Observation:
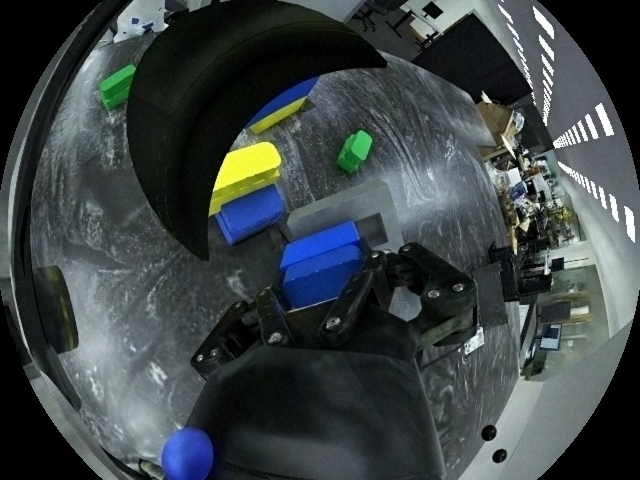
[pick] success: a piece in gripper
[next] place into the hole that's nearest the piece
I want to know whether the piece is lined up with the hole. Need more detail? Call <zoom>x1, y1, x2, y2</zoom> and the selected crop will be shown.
<zoom>190, 130, 440, 380</zoom>
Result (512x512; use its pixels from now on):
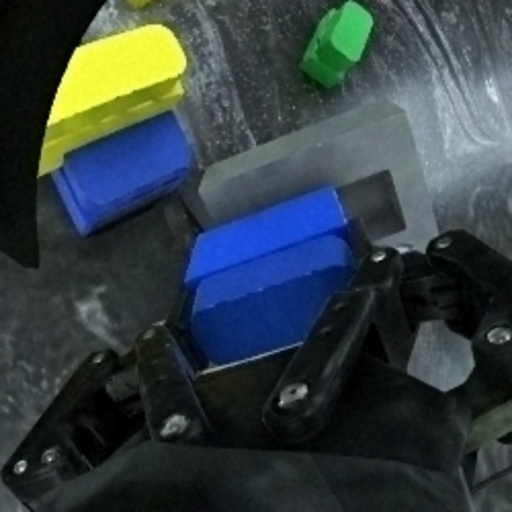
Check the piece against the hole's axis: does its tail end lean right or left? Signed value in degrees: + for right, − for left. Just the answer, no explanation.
-1
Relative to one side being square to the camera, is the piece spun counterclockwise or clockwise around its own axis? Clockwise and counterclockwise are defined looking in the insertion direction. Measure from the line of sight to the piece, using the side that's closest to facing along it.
Counterclockwise
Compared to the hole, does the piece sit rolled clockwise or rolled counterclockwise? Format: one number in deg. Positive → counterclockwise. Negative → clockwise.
0
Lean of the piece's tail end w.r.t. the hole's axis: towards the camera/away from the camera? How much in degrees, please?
Towards, 1°
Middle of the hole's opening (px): [333, 224]
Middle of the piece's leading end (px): [276, 240]
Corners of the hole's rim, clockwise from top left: [255, 218], [389, 168], [407, 228], [281, 275]
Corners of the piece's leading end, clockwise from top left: [196, 235], [332, 184], [354, 245], [225, 290]
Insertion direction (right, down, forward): [-0.02, -0.43, 0.90]
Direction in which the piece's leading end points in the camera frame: [0.00, -0.43, 0.90]
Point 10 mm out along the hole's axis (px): [337, 233]
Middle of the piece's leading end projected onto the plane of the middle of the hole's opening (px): [275, 231]
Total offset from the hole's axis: 27.0 mm
